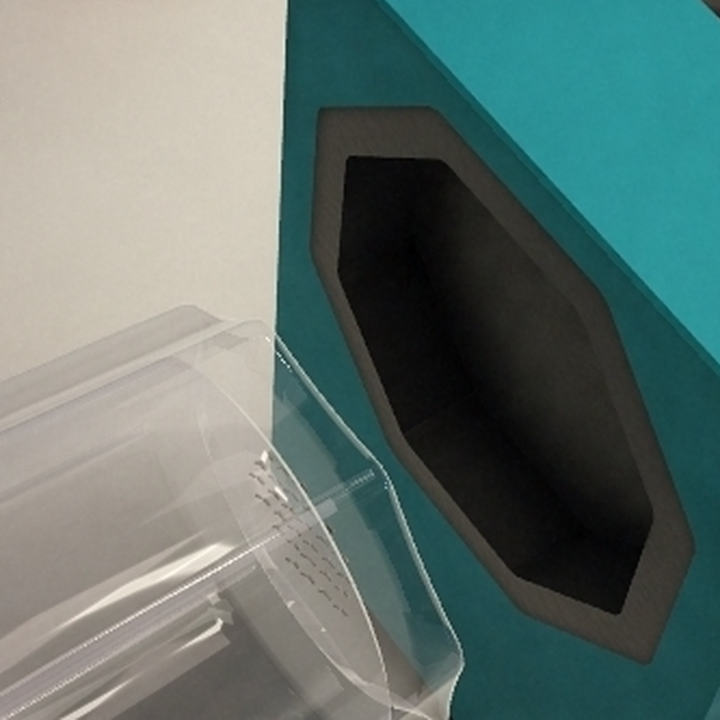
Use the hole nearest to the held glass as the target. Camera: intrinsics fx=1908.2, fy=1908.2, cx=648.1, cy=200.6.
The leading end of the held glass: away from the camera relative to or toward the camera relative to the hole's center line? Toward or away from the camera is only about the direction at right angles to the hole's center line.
Away
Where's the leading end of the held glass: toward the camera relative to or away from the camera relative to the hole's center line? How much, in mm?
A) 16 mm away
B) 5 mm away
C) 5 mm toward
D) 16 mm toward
B
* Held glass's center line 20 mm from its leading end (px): (189, 597)
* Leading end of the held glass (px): (318, 520)
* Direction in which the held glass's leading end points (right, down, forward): [0.76, -0.42, 0.50]
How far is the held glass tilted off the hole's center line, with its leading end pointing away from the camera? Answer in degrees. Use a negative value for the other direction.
0
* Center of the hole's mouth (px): (481, 383)
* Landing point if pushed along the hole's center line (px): (486, 421)
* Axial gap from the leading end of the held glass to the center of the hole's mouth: 28 mm
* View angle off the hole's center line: 67°
